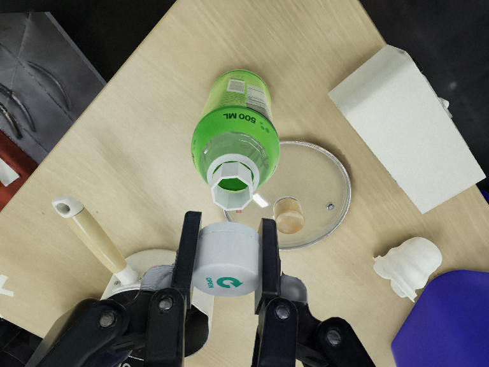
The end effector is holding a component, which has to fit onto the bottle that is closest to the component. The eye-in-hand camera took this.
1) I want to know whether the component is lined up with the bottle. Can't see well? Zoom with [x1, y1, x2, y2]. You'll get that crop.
[170, 170, 330, 330]
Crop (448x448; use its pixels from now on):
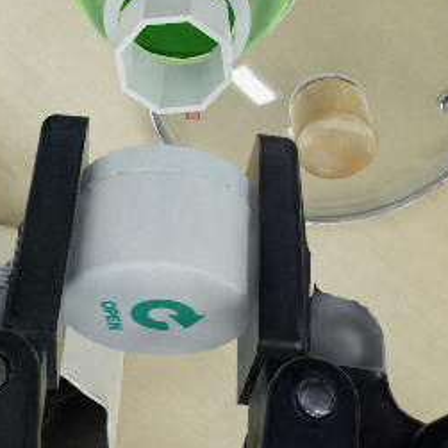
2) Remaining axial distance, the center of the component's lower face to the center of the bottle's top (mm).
39 mm
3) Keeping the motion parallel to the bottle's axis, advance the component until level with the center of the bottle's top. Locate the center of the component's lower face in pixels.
(176, 70)
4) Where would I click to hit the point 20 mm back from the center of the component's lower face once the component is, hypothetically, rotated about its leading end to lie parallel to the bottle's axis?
(158, 288)
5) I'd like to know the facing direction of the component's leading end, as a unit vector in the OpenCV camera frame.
[0.04, -0.72, 0.69]
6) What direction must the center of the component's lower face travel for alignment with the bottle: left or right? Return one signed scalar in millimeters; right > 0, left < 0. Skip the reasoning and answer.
0
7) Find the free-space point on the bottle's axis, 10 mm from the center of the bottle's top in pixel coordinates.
(171, 94)
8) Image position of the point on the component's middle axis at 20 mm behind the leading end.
(156, 311)
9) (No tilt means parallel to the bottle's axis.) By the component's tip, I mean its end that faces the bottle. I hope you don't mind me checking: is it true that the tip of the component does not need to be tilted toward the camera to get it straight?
Yes
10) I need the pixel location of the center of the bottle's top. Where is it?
(173, 66)
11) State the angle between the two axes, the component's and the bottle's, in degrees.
17 degrees
